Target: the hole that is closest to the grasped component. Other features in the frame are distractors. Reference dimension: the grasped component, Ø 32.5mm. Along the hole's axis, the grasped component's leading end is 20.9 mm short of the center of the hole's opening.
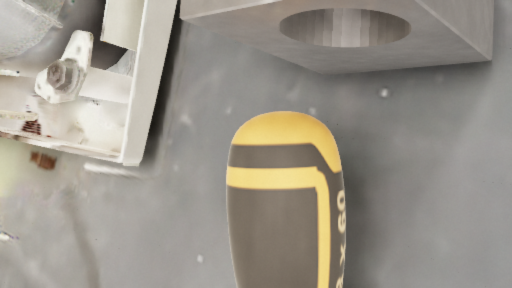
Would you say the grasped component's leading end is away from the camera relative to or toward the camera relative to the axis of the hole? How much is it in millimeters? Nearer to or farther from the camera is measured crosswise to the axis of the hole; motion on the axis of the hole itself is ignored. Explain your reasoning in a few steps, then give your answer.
Leading end at [281, 111], hole at [343, 29]
Gap along the axis ≈ 20.9 mm
Pushed straight in, it lands at [285, 36]
Its miss has a component of 8.2 px away from the camera
Scale that way ≈ 1.07 px/mm
Offset = 8.2 / 1.07 = 7.7 mm
Answer: Away, 7.7 mm
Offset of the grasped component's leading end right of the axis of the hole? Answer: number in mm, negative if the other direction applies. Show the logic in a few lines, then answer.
Leading end at [281, 111], hole at [343, 29]
Gap along the axis ≈ 20.9 mm
Pushed straight in, it lands at [285, 36]
Its miss has a component of 57.3 px left
Scale that way ≈ 3.76 px/mm
Offset = 57.3 / 3.76 = 15.2 mm
Answer: -15.2
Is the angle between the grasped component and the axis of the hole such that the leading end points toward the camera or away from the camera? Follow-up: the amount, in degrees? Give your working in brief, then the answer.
If it were straight, the grasped component would be seen about 82° from end-on
It's seen about 90° from end-on
Its rear end leans 90 - 82 = 8° away from the camera, so its leading end points toward the camera
Answer: Toward, 8°
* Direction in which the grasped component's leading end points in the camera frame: [-0.03, -1.00, -0.05]
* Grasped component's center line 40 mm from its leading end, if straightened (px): [272, 259]
